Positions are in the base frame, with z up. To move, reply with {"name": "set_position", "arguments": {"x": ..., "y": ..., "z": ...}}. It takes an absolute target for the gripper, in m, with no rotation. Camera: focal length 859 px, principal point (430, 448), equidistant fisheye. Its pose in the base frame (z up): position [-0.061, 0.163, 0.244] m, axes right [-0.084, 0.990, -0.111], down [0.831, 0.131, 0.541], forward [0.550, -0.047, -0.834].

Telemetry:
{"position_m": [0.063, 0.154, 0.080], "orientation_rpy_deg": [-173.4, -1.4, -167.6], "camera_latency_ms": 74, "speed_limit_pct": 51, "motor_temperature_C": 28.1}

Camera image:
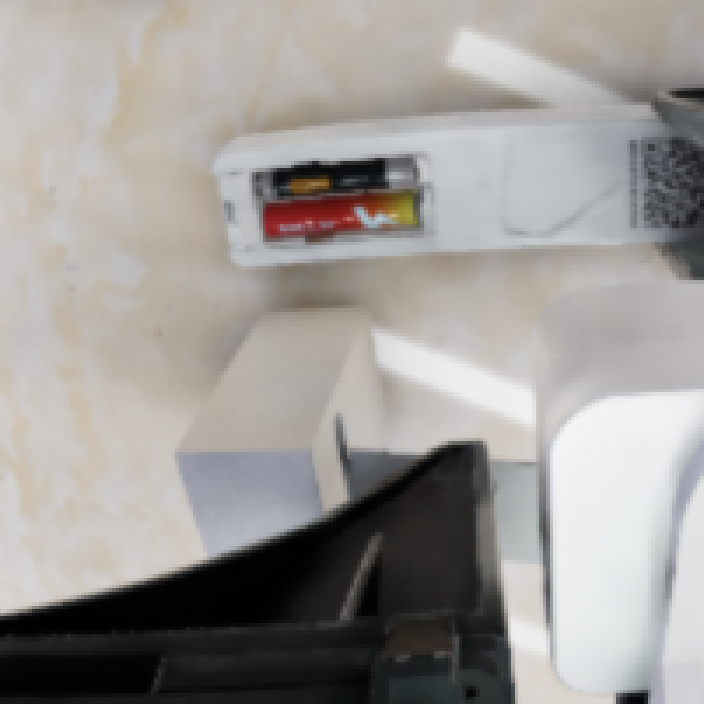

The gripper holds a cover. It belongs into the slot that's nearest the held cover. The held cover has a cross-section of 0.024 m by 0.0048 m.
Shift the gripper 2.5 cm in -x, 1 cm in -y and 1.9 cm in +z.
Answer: {"name": "set_position", "arguments": {"x": 0.038, "y": 0.144, "z": 0.099}}
